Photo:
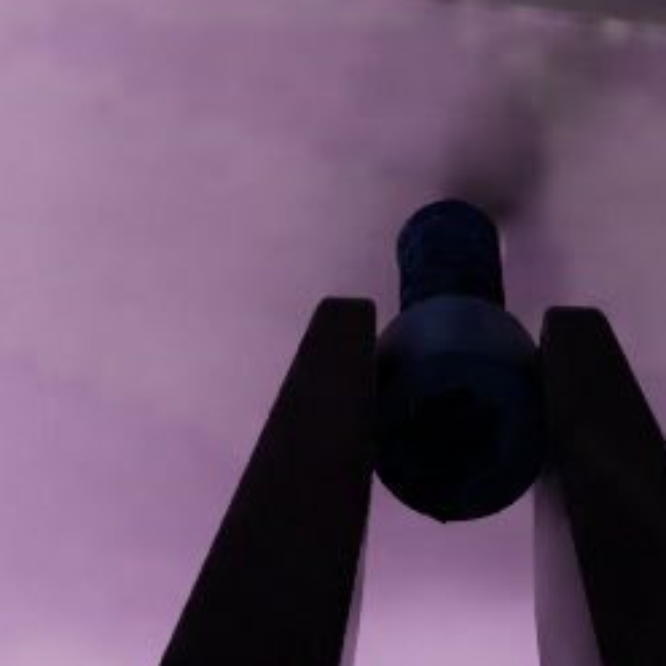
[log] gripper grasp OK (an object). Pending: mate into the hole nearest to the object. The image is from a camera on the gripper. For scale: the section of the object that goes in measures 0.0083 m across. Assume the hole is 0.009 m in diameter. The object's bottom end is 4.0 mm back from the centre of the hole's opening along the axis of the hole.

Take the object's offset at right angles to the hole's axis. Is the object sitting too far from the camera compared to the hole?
No
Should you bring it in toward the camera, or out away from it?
Out away from it
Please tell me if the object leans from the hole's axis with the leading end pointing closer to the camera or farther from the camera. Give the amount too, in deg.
3° farther
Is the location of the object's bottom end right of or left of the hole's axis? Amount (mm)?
0.1 mm left
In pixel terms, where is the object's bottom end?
(448, 243)
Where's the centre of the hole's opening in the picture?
(450, 251)
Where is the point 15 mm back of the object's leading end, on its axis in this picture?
(451, 335)
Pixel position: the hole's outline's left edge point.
(397, 252)
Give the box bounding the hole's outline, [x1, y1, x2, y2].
[397, 203, 503, 299]
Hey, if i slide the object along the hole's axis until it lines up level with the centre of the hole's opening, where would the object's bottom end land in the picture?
(448, 219)
